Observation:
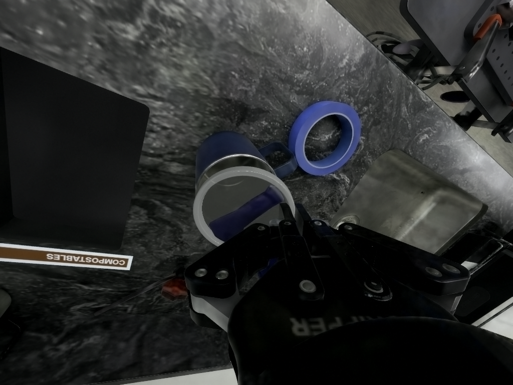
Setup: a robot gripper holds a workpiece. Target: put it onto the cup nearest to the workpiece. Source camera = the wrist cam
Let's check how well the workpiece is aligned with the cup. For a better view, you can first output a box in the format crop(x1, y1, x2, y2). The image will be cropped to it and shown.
crop(160, 130, 330, 300)
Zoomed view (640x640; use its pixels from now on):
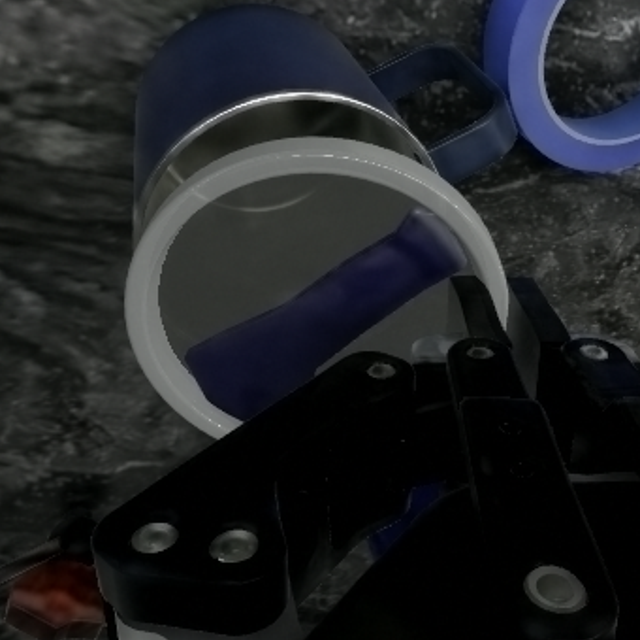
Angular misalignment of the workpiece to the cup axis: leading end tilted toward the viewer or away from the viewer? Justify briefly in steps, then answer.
Leading end at x=319, y=308
10 mm back along its center line: x=317, y=333
If it were straight, that would be at x=328, y=333
The difference has a component of 2.6 px toward the viewer
At about 3.31 px/mm, that's 2.6 / 3.31 = 0.8 mm
Its rear end leans asin(0.8 / 10) = 5° that way, so its leading end points away from the viewer
Final answer: Away
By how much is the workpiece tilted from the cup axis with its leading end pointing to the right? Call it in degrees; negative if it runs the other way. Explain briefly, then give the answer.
Leading end at x=319, y=308
10 mm back along its center line: x=317, y=333
If it were straight, that would be at x=328, y=333
The difference has a component of 9.8 px to the left
At about 4.31 px/mm, that's 9.8 / 4.31 = 2.3 mm
Its rear end leans asin(2.3 / 10) = 13° that way, so its leading end points to the right
Final answer: +13
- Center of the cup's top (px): x=298, y=244
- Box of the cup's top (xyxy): [132, 92, 447, 368]
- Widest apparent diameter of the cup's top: 320 px
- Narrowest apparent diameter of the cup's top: 268 px
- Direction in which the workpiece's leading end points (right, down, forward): [-0.01, -0.50, 0.87]
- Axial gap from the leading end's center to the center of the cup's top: 28.4 mm
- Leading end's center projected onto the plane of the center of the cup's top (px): x=298, y=248
